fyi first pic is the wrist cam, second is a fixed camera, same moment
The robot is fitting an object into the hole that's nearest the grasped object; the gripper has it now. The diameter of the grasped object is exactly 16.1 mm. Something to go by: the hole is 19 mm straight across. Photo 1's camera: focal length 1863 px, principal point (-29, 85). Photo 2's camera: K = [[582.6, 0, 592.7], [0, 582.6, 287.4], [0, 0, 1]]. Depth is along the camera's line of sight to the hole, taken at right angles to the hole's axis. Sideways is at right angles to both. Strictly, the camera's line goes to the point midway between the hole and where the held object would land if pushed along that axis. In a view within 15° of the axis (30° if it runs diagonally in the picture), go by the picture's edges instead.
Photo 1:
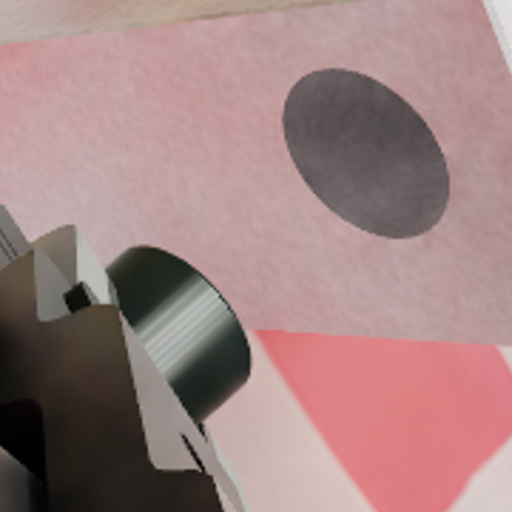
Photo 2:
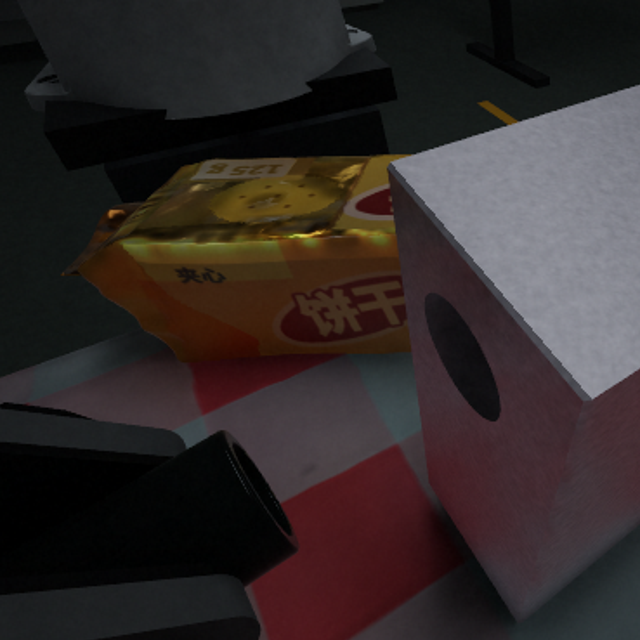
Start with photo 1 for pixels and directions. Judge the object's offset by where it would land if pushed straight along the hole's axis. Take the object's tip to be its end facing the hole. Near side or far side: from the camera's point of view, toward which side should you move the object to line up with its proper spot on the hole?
Near side
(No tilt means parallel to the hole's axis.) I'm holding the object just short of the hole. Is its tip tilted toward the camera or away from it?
Toward the camera.
